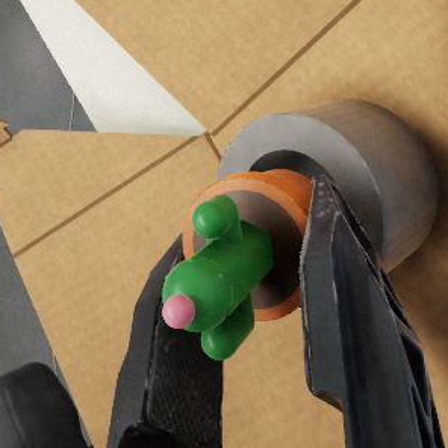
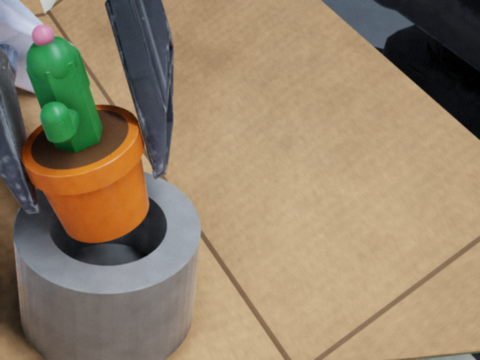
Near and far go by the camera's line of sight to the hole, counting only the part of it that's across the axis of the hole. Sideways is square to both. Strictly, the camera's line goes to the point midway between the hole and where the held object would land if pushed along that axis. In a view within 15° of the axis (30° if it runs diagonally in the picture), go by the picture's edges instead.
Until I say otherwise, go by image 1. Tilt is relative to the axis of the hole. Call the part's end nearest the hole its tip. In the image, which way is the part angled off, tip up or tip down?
Tip up
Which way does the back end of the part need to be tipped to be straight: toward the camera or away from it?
The back end needs to be tipped away from the camera.
